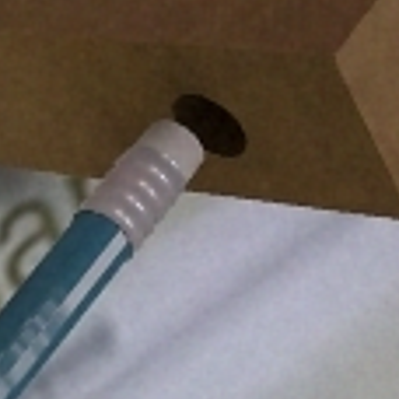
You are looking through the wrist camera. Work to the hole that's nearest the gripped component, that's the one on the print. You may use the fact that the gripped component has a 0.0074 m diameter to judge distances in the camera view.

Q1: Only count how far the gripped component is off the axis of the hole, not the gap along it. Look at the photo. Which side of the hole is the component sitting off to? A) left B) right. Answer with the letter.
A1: A
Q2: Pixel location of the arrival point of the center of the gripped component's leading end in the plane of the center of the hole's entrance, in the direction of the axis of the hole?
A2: (202, 111)
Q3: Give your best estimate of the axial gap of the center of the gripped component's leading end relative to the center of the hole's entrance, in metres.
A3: 0.0046 m
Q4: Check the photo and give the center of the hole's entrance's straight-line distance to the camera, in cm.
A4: 24.6 cm
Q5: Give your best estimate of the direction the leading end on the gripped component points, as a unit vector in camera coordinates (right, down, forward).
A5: [0.59, -0.66, 0.46]
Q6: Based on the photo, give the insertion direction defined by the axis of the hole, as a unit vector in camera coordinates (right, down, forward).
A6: [0.60, -0.70, 0.38]
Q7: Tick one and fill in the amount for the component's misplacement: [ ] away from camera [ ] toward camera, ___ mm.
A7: Toward camera, 1.5 mm
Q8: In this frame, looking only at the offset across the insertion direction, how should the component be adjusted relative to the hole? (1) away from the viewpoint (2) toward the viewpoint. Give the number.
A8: 1
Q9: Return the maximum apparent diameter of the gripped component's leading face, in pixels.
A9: 63 px
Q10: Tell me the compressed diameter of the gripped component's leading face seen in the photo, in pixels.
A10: 37 px
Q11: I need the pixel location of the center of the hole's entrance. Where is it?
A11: (209, 125)
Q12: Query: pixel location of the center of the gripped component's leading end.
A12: (179, 140)
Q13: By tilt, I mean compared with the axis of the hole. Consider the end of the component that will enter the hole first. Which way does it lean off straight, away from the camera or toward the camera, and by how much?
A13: Away from the camera, 5°
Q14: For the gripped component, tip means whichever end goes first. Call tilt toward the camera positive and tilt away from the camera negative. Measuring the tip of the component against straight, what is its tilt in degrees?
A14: -5°
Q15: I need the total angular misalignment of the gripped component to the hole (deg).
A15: 5 degrees
